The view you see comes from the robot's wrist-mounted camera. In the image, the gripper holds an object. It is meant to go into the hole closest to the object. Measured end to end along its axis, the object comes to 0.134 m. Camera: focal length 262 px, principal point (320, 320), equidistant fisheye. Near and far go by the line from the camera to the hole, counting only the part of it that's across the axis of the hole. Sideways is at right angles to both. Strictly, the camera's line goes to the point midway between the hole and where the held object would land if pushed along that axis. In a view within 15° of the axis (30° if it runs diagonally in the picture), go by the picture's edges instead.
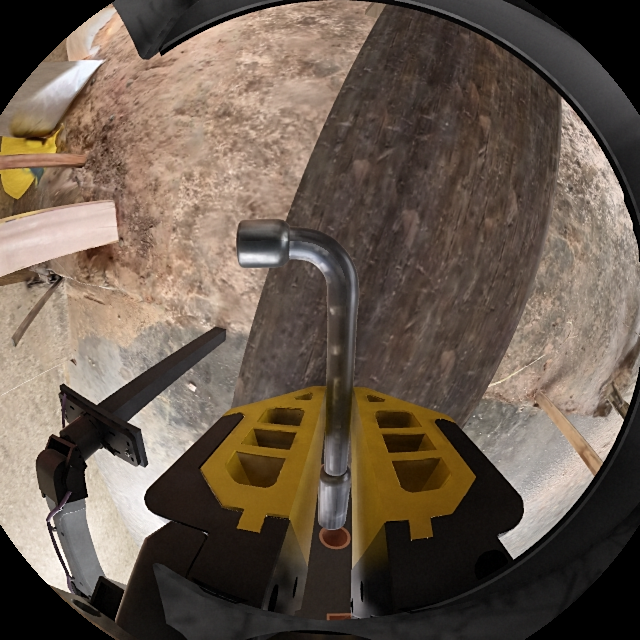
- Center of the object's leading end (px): (331, 520)
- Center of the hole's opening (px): (335, 536)
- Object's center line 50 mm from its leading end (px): (334, 450)
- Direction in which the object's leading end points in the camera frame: [0.01, 0.98, 0.20]
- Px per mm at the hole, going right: 1.6
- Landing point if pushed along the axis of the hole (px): (318, 546)
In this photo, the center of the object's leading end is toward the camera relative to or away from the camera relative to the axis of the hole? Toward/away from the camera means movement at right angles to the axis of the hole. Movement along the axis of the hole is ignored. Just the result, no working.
Toward
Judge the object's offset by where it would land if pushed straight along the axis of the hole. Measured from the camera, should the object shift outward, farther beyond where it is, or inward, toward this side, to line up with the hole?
Outward
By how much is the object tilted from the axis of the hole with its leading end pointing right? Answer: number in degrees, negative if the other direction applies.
12.2
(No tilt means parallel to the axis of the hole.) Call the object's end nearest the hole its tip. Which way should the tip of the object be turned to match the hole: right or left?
Left
